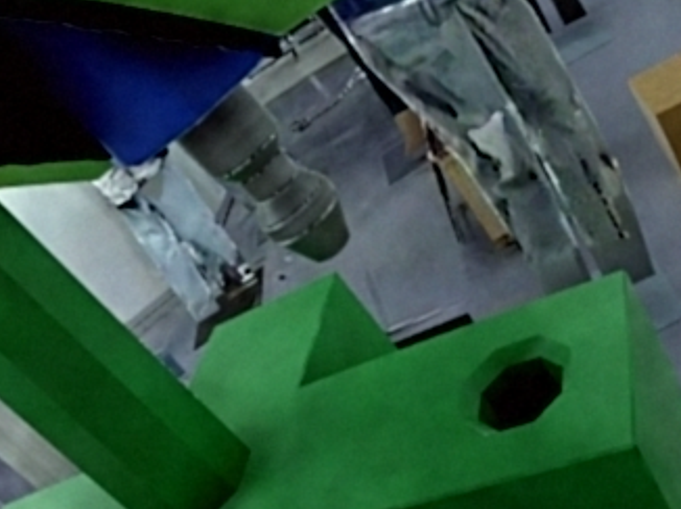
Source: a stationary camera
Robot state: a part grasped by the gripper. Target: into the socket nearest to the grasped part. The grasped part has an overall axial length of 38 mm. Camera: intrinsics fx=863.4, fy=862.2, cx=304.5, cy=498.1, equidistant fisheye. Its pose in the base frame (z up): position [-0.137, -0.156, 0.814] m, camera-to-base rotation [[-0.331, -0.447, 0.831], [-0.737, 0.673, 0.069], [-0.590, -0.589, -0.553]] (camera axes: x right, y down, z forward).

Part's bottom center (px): [334, 249]
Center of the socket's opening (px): [513, 383]
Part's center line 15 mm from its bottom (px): [217, 120]
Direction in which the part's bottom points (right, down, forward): [0.63, 0.59, 0.51]
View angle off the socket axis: 54 degrees

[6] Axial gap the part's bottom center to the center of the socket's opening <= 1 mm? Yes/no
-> No
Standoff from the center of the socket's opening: 21 mm
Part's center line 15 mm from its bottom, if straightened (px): [224, 116]
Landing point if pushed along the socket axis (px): [456, 406]
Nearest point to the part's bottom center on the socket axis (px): [396, 216]

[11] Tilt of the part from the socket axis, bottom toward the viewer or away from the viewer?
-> Toward

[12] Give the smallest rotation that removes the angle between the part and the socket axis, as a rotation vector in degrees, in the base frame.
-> [2, -3, 0]

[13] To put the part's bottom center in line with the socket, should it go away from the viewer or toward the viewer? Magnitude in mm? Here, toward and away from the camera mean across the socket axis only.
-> 2 mm toward

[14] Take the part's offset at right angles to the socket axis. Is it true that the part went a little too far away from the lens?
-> Yes

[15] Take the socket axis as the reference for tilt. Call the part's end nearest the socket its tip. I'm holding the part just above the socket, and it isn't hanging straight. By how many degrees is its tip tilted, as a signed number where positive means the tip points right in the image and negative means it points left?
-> 2°

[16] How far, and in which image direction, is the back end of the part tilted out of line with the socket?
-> 2° to the left

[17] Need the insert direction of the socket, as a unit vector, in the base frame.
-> [0.00, 0.00, -1.00]

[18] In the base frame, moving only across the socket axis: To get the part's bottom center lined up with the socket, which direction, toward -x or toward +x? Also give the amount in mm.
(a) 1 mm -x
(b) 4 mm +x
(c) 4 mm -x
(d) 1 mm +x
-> c

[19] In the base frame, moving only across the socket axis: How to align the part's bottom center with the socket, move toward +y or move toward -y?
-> -y

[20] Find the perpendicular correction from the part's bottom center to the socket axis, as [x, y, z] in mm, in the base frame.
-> [-3.5, -5.2, 0.0]
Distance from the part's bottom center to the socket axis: 6 mm
